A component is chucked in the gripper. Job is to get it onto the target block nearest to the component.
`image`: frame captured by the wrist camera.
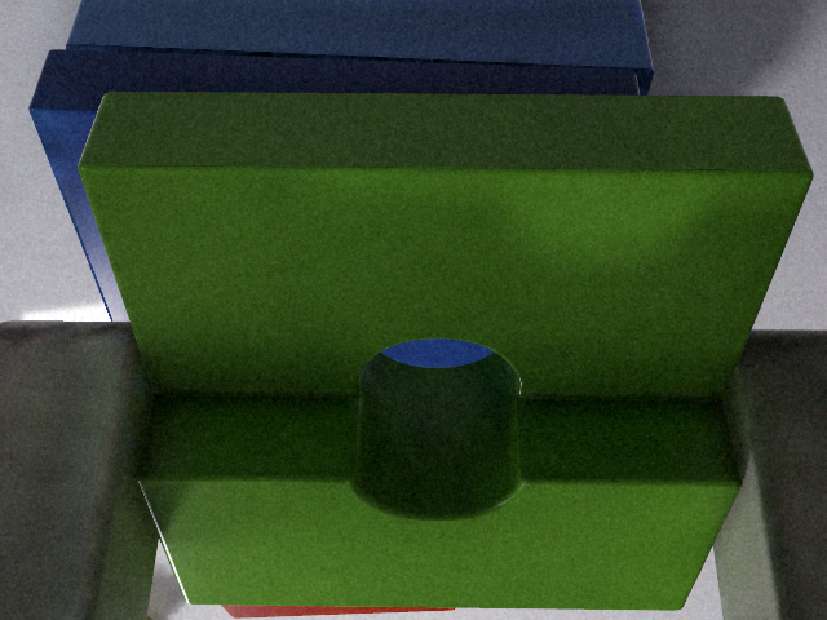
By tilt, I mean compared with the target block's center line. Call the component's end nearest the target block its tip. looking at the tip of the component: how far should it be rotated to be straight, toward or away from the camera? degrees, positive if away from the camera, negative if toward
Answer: -6°

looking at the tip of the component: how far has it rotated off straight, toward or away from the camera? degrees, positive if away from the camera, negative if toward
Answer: +6°

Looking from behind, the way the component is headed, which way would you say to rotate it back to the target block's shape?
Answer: Clockwise.

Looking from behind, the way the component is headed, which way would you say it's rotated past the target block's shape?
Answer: Counterclockwise.

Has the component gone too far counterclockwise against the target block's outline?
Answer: Yes

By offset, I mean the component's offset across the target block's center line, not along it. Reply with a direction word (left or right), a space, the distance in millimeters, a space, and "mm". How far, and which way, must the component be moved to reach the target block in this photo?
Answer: left 11.3 mm

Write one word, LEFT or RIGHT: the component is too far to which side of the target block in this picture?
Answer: RIGHT

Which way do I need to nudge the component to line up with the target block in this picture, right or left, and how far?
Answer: Left, 11.3 mm

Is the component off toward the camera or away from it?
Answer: toward

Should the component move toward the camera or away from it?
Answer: away
